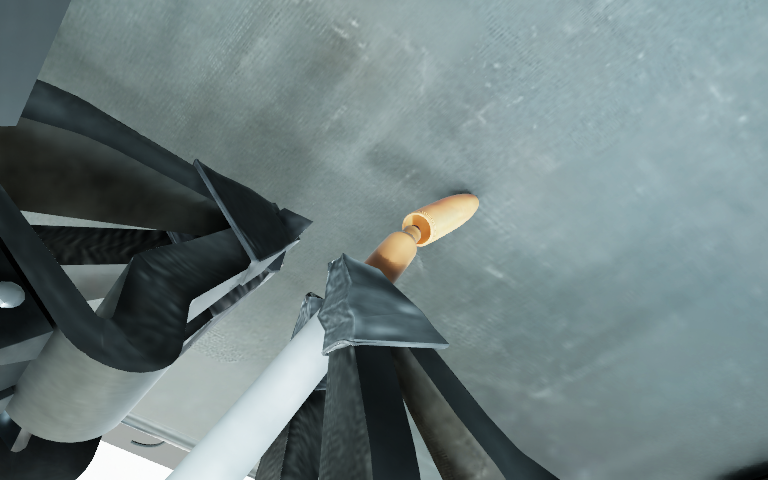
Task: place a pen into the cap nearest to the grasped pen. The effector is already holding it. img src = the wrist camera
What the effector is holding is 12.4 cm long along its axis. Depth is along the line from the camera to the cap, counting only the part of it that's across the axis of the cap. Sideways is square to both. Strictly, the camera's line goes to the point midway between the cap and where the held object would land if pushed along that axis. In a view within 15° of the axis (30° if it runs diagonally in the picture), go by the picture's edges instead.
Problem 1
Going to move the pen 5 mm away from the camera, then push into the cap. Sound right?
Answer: Not yet. Tilt the pen's back end 14 deg up in the image, pivoting on its leading end. Then make that move, and push it straight in.
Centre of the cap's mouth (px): (417, 229)
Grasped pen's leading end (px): (417, 227)
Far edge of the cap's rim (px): (405, 235)
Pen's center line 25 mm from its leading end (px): (386, 263)
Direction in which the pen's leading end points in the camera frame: [0.43, -0.47, 0.77]
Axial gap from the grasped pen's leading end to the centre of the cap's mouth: 8 mm
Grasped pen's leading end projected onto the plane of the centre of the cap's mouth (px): (427, 222)
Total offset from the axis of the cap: 6 mm
